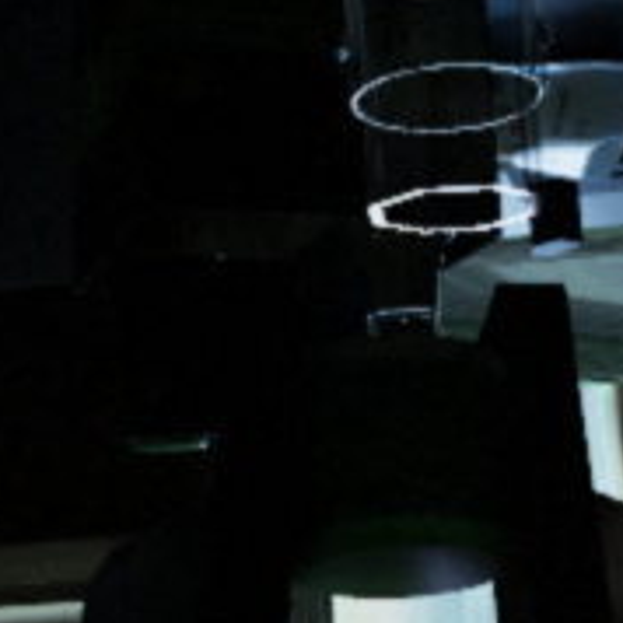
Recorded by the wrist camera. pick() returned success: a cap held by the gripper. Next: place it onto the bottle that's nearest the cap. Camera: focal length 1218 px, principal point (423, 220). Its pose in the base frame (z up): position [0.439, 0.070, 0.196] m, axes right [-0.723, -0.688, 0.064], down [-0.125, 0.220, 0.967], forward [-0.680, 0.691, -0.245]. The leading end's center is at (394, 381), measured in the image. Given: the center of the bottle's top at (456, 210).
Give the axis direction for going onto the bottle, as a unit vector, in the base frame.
[0.00, 0.00, -1.00]

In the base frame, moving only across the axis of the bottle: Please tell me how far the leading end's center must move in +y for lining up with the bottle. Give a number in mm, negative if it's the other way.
-5.6

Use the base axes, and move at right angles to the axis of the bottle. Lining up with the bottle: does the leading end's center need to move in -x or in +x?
-x

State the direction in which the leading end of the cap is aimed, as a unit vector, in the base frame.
[-0.19, 0.20, -0.96]

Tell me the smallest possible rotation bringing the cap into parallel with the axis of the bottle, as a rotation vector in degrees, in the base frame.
[-11, -11, 0]

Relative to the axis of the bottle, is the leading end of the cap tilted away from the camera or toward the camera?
away

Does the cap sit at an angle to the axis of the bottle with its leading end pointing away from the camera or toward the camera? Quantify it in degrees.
away, 16°

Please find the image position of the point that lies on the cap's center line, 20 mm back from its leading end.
(402, 566)

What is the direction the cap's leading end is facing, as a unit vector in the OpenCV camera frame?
[-0.06, -0.86, 0.50]

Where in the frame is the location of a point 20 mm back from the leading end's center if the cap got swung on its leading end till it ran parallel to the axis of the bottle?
(405, 573)

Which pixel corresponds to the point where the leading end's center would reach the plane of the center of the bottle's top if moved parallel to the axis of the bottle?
(384, 215)
